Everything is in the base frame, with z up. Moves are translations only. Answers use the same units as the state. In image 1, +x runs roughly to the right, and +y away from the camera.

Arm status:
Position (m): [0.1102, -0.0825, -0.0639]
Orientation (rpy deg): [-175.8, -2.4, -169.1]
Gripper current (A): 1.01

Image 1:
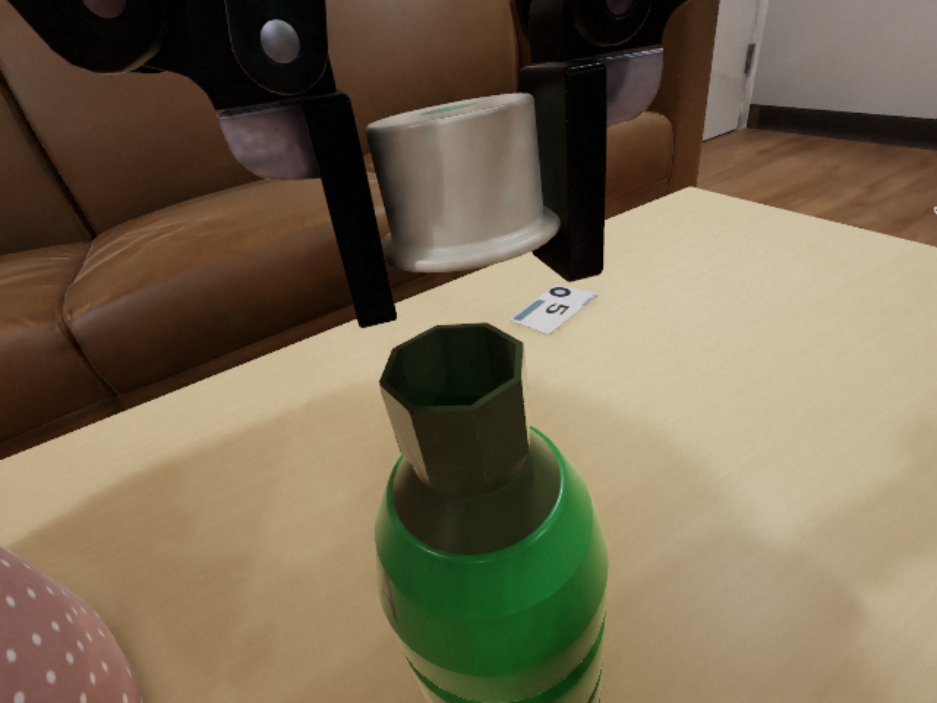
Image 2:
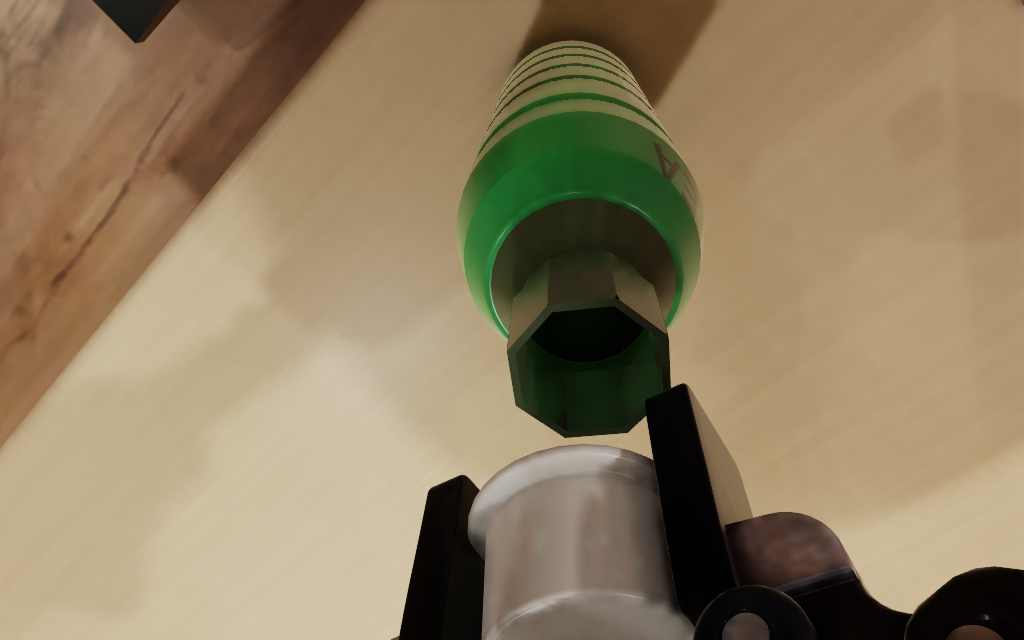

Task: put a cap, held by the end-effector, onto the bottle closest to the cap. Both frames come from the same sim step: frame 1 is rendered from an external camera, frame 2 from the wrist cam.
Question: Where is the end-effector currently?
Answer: [0.1102, -0.0825, -0.0639]
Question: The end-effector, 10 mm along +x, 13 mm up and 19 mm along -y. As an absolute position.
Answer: [0.1202, -0.1015, -0.0509]
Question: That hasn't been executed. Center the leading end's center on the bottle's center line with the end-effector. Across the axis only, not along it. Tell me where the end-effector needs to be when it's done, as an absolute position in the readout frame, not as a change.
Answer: [0.1027, -0.0984, -0.0639]
